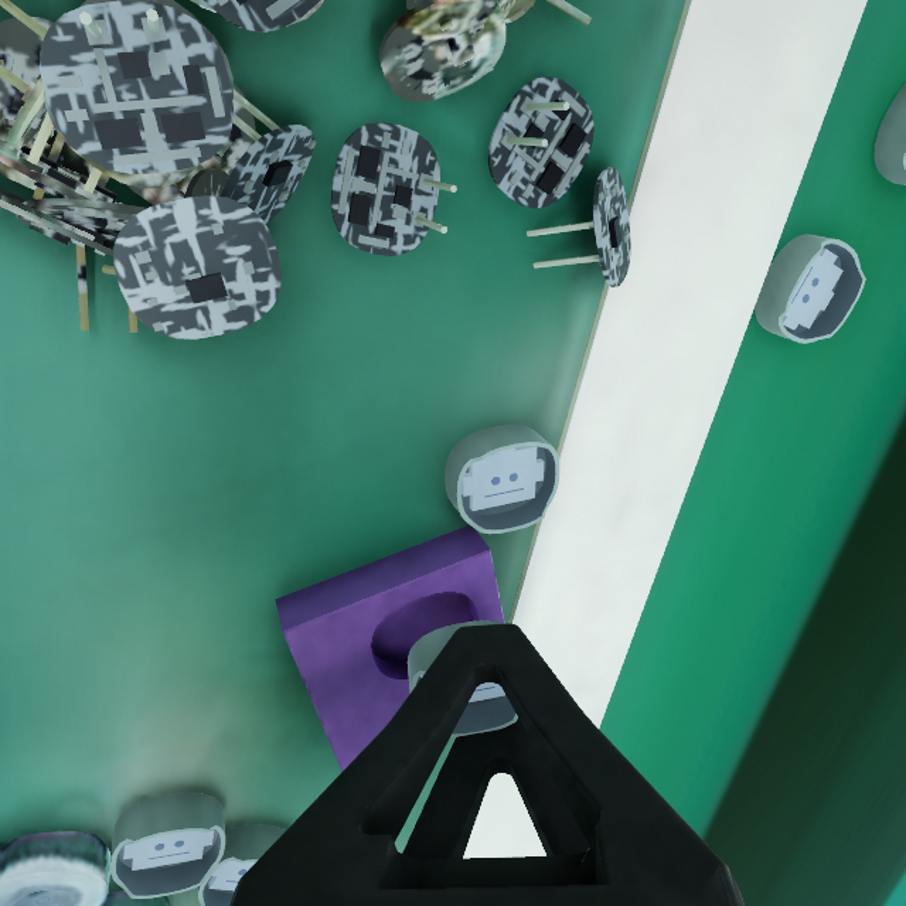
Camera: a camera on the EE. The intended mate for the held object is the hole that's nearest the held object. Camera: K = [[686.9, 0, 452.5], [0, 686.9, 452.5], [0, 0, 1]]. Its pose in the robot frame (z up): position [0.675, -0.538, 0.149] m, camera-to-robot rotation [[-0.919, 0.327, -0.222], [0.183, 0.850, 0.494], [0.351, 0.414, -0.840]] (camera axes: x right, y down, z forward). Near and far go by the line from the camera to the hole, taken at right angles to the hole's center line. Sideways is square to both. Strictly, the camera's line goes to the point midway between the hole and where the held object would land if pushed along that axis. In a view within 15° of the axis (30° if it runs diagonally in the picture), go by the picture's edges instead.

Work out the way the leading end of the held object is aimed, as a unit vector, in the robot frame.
[-0.24, 0.01, -0.97]
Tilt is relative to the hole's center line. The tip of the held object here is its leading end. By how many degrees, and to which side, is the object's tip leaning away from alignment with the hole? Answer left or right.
13.6 degrees, right
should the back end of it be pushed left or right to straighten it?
right
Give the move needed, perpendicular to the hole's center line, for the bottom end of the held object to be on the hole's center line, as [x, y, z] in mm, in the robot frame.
[5.8, 2.4, 0.0]
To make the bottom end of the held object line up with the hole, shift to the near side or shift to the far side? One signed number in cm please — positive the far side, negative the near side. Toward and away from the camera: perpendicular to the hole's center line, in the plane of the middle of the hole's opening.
+0.14
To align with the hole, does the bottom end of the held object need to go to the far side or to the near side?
far side
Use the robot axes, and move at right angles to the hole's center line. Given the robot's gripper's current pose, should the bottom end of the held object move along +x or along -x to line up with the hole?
+x
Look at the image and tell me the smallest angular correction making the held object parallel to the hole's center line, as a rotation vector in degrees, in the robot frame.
[-1, -14, 0]
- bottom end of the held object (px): (466, 659)
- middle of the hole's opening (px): (426, 636)
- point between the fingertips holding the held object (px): (493, 671)
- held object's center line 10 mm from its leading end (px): (472, 691)
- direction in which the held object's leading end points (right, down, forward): [-0.12, -0.47, 0.87]
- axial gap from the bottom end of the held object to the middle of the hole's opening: 1.51 cm
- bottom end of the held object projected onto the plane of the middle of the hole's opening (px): (445, 621)
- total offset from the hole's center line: 0.63 cm
